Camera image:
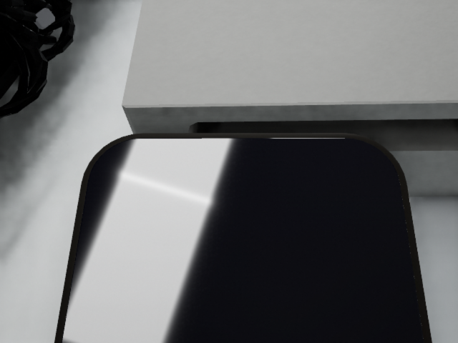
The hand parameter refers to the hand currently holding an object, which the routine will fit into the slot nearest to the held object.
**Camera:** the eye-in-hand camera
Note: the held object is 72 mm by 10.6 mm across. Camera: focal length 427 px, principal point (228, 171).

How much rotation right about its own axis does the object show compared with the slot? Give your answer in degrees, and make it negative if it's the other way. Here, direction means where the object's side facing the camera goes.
1
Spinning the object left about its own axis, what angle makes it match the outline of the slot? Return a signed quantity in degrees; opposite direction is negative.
1
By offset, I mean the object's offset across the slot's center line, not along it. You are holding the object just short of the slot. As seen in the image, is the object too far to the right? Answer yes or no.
No
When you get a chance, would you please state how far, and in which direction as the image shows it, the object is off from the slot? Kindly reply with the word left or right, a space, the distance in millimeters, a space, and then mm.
left 22.6 mm
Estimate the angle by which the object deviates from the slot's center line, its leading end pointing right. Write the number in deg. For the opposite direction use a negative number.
1
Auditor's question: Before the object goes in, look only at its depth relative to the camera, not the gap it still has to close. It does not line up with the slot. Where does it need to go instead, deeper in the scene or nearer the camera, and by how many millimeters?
Deeper in the scene, 10.1 mm
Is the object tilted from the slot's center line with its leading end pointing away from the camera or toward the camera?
Toward
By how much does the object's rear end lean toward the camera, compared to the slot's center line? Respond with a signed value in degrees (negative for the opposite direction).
-8
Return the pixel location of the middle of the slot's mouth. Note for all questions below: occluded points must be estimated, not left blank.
(334, 136)
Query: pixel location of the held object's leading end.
(242, 139)
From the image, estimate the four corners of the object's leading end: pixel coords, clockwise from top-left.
(117, 129), (369, 129), (359, 148), (127, 148)
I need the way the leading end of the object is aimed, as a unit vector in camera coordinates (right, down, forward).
[0.02, -0.92, 0.40]
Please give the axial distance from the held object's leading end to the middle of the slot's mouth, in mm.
5.9 mm
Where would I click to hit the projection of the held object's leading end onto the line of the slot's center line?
(336, 156)
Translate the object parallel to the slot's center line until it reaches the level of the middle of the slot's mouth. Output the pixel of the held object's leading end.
(242, 119)
